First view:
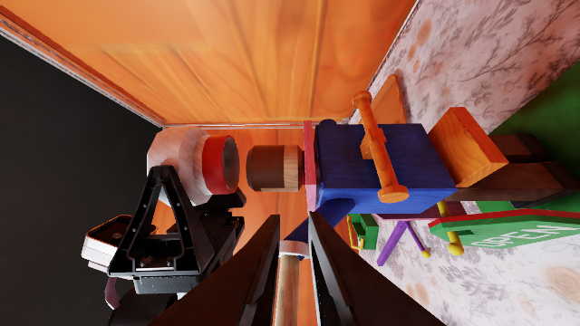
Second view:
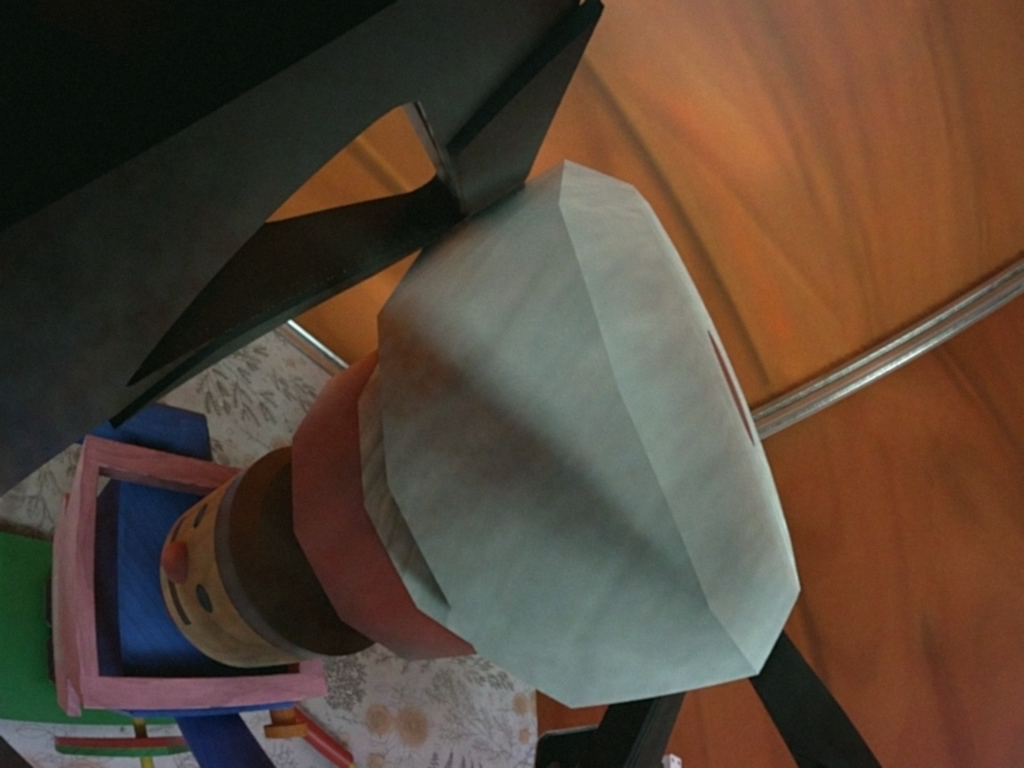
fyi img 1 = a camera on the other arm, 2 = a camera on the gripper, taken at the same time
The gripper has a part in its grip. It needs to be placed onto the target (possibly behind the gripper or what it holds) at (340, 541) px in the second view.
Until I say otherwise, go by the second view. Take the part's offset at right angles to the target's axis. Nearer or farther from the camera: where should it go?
nearer
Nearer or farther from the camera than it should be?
farther
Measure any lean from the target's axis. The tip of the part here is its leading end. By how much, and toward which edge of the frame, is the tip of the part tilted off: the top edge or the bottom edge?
3.4° toward the top edge
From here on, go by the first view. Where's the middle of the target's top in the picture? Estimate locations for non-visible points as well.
(251, 168)
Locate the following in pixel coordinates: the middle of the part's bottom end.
(232, 164)
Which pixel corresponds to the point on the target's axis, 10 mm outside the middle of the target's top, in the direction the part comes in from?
(241, 168)
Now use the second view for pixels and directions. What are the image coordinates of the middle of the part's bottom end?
(415, 508)
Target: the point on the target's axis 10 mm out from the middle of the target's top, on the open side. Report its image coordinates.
(372, 528)
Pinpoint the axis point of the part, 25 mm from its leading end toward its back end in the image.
(527, 469)
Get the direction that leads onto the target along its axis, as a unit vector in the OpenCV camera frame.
[-0.80, 0.44, 0.41]
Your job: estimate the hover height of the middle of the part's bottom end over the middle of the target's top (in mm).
18.0
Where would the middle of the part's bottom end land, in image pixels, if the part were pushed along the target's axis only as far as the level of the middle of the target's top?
(356, 534)
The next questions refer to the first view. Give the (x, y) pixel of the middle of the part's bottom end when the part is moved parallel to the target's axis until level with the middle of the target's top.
(250, 164)
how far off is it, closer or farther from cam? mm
closer, 2.7 mm
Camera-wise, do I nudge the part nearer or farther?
farther
